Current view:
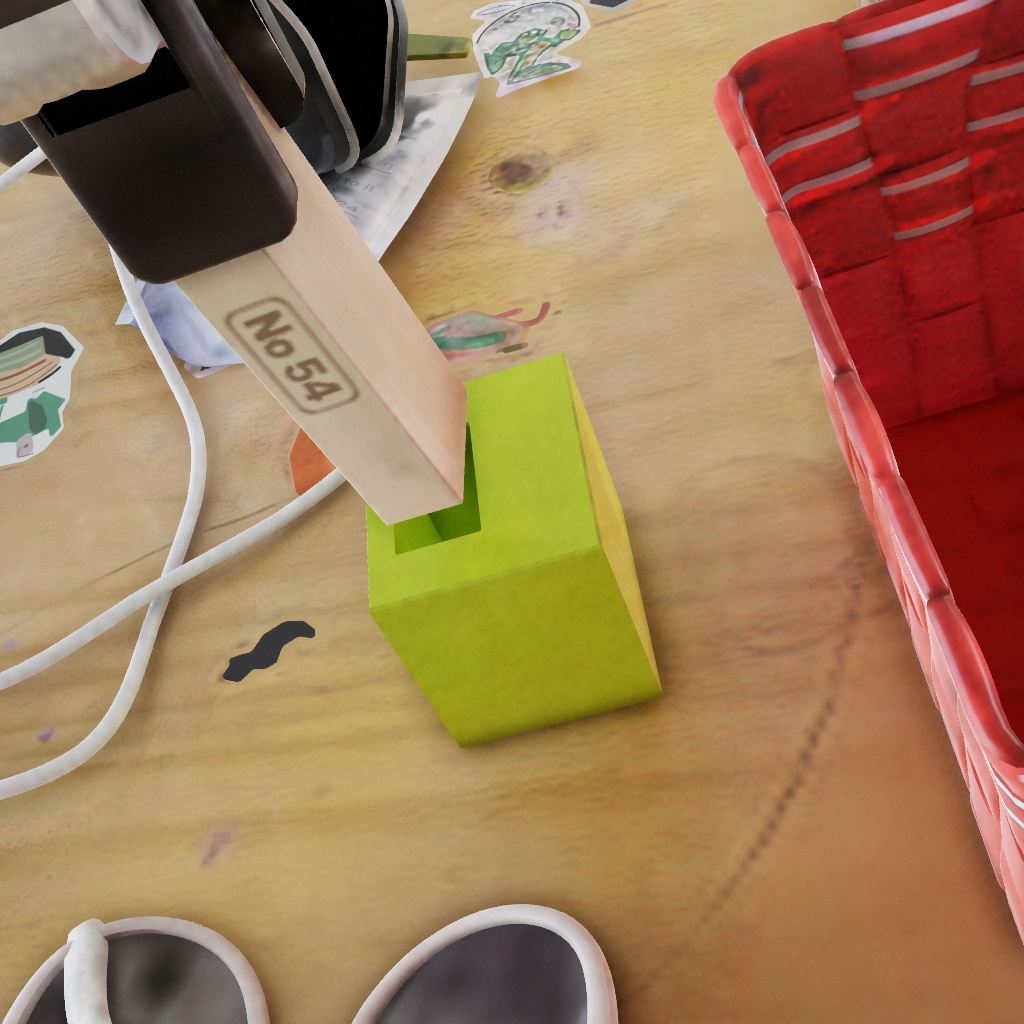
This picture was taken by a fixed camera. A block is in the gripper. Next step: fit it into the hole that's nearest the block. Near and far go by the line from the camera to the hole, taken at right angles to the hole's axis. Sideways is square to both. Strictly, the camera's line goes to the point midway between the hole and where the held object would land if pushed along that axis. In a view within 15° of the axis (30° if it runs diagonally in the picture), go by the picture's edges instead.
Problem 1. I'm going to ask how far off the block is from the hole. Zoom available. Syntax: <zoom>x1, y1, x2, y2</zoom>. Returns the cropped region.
<zoom>120, 210, 650, 740</zoom>
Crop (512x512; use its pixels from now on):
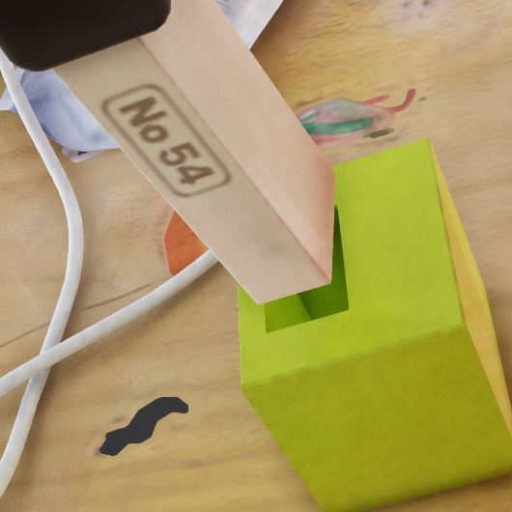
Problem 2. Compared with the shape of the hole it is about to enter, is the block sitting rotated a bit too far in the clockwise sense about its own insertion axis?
Yes
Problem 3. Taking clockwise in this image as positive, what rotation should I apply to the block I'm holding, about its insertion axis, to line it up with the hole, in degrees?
-7°
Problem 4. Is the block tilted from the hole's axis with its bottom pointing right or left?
Right
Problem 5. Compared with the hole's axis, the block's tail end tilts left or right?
Left
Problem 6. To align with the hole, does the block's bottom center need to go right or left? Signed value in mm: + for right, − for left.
-1.6
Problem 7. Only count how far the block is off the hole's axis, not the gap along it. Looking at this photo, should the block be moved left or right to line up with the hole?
It should be moved left.
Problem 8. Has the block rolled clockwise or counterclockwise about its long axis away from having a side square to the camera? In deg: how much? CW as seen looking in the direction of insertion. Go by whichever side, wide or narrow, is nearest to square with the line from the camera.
30 degrees clockwise
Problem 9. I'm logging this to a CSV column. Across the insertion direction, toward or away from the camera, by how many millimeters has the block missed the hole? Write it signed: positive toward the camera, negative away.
6.4
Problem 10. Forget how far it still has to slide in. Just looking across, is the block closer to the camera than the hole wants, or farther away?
closer
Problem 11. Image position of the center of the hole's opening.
[302, 266]
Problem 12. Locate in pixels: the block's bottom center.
[298, 237]
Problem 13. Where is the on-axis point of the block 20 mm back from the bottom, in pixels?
[237, 160]
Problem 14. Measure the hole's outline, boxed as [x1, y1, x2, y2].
[260, 204, 349, 333]
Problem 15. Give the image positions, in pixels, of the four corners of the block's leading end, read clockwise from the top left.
[267, 195], [336, 173], [332, 284], [257, 306]
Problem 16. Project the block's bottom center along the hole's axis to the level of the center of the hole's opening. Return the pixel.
[323, 284]
